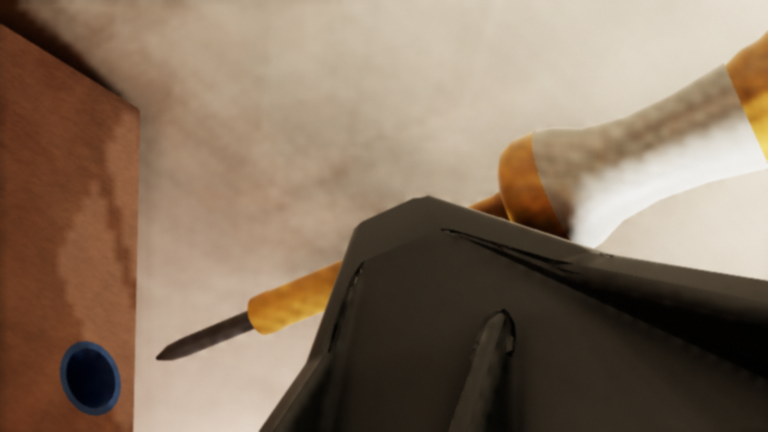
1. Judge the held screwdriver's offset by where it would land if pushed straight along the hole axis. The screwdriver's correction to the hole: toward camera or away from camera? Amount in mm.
Toward camera, 12 mm.

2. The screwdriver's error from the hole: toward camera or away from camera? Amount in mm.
Away from camera, 12 mm.

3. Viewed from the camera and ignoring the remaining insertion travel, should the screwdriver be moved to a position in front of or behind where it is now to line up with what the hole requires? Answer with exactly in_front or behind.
in_front
